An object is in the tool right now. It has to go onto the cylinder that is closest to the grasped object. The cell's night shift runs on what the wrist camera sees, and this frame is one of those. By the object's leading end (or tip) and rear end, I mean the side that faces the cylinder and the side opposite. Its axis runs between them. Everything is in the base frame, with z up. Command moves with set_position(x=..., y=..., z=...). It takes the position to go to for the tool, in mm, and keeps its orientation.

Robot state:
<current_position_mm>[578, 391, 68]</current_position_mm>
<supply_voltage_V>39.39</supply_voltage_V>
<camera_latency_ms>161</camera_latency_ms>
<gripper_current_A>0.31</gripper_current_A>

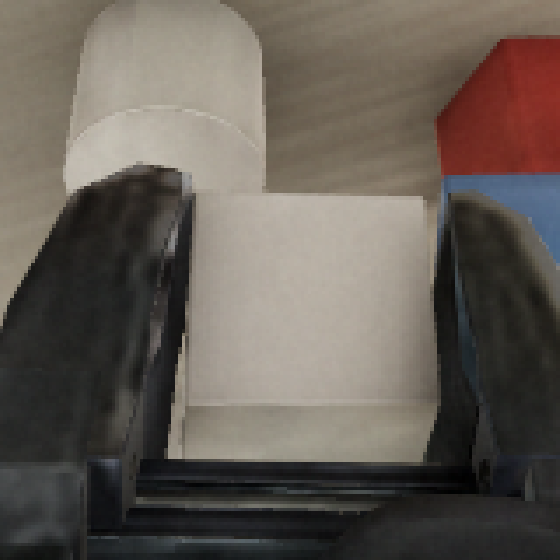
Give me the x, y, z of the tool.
[578, 391, 68]
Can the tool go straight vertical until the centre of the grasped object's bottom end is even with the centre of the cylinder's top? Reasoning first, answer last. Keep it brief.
Now at [578, 391, 68]
Move by [0, 0, -28]
x: 578 + 0 = 578
y: 391 + 0 = 391
z: 68 - 28 = 40
Final answer: set_position(x=578, y=391, z=40)
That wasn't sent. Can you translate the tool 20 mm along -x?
set_position(x=558, y=391, z=68)
